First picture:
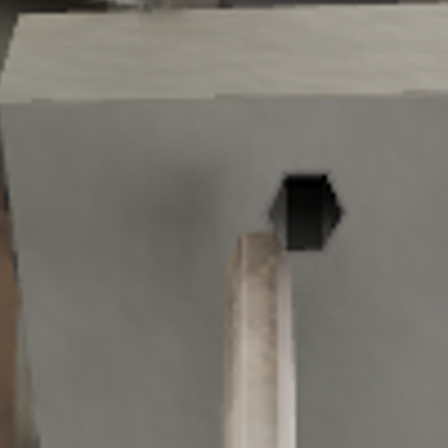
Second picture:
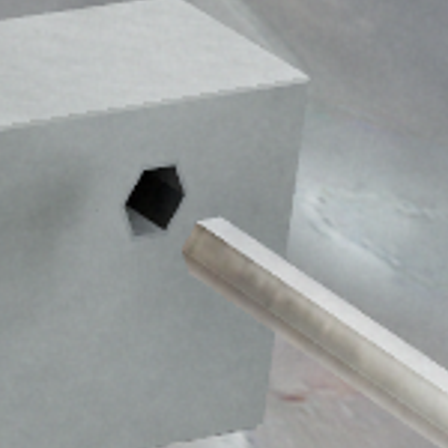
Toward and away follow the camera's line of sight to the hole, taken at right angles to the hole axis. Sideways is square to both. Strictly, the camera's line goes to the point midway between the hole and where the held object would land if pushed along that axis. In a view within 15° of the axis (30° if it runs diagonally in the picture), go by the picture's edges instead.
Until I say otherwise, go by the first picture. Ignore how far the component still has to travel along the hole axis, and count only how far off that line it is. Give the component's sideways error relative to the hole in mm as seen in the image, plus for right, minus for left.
-4.2 mm

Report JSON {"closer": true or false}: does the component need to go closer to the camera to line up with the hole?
{"closer": false}

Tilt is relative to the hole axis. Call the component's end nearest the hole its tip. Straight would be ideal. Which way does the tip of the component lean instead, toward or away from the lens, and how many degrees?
Toward the lens, 2°

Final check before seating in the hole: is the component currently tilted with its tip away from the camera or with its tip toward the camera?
It is tilted with its tip 2° toward the camera.

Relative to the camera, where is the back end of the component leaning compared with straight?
Away from the camera
